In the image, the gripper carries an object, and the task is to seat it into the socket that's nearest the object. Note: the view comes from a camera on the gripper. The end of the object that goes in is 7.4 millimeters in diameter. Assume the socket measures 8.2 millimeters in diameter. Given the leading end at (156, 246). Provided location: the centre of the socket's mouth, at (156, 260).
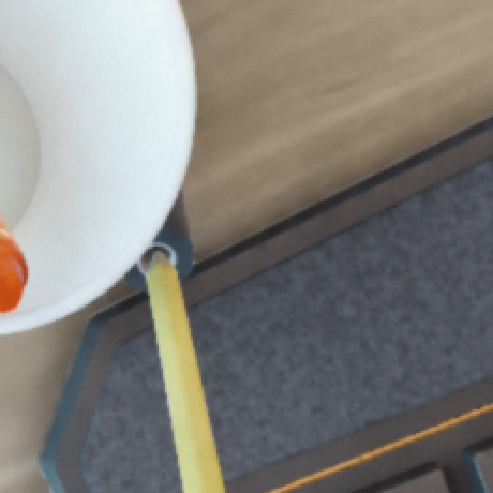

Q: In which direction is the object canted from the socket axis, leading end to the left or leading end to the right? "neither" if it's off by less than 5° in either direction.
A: neither
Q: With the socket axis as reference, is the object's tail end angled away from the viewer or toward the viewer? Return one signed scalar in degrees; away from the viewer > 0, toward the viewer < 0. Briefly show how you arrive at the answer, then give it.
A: Leading end at (156, 246)
50 mm back along its center line: (177, 355)
If it were straight, that would be at (173, 370)
The difference has a component of 14.0 px toward the viewer
At about 3.9 px/mm, that's 14.0 / 3.9 = 3.6 mm
Its tail end leans asin(3.6 / 50) = 4° that way, so its leading end points away from the viewer
=> -4
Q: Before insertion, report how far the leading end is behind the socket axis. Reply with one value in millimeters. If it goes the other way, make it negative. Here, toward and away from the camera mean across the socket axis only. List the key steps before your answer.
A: Leading end at (156, 246), socket at (156, 260)
Gap along the axis ≈ 5.8 mm
Pushed straight in, it lands at (154, 233)
Its miss has a component of 27.1 px toward the viewer
Scale that way ≈ 3.6 px/mm
Offset = 27.1 / 3.6 = 7.5 mm
=> -7.5
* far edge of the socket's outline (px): (158, 275)
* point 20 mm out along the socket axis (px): (162, 305)
